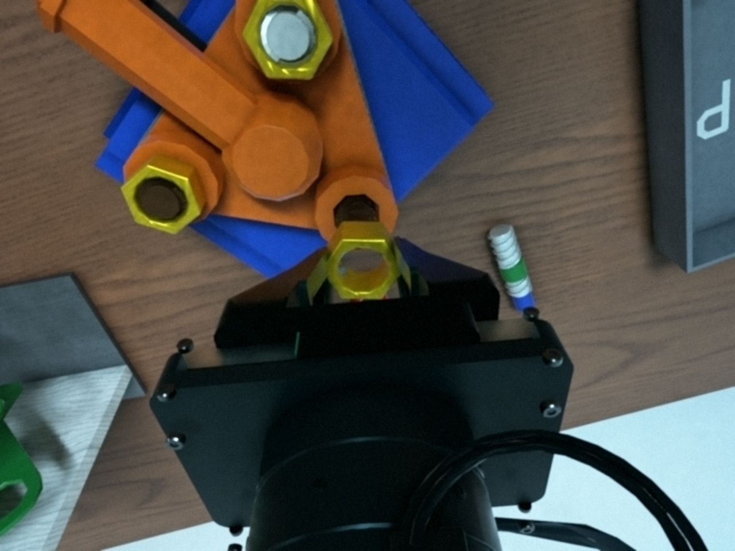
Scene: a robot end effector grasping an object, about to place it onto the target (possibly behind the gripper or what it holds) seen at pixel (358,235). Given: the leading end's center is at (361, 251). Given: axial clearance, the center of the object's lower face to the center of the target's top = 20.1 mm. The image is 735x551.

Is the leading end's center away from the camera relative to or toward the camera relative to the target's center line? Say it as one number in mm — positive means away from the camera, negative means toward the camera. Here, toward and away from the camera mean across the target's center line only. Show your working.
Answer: Leading end at (361, 251), target at (358, 235)
Gap along the axis ≈ 20.1 mm
Pushed straight on, it lands at (358, 229)
Its miss has a component of 5.8 px toward the camera
Scale that way ≈ 1.82 px/mm
Offset = 5.8 / 1.82 = 3.2 mm
Final answer: -3.2
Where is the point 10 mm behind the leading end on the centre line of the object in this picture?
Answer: (362, 263)
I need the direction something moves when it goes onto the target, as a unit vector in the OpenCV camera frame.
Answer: [-0.09, -0.56, 0.82]
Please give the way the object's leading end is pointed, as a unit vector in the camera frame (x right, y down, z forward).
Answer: [-0.03, -0.56, 0.83]
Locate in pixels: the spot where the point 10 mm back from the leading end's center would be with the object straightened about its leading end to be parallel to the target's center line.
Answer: (363, 263)
